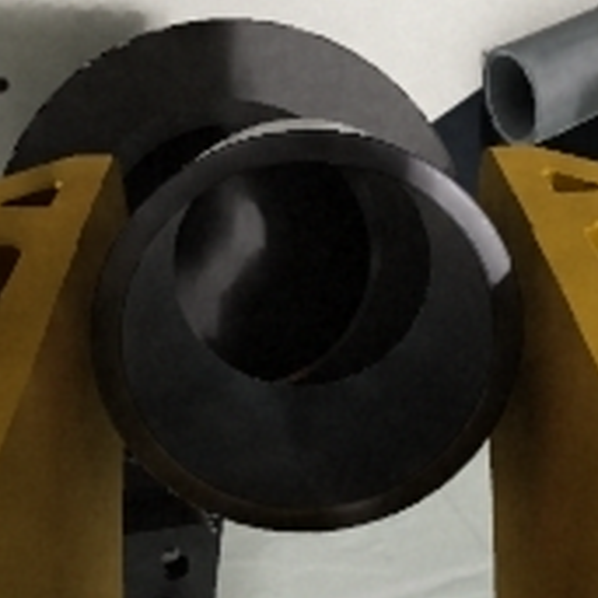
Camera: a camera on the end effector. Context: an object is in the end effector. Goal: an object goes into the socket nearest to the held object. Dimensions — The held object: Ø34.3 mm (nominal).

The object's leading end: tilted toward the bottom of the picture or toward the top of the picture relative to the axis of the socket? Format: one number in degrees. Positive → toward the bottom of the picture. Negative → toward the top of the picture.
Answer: -13.4
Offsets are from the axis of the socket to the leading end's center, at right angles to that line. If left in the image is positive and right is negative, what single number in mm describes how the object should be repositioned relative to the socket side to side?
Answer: +9 mm
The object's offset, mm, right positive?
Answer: 9 mm
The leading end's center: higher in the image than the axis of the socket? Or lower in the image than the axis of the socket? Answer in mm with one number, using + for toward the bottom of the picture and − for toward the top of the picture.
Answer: 3
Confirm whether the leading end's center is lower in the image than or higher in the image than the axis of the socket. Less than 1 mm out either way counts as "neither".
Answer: lower
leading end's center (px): (301, 266)
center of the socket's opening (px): (226, 245)
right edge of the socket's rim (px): (380, 243)
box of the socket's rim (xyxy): [75, 99, 380, 395]
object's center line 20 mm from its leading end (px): (305, 302)
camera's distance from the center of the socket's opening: 12.1 cm
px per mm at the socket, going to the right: 8.1
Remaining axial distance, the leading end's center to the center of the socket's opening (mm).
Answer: Can't tell exactly from nearly end-on: probably 1 to 14 mm. A side view would settle it.
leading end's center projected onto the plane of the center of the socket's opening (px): (300, 269)
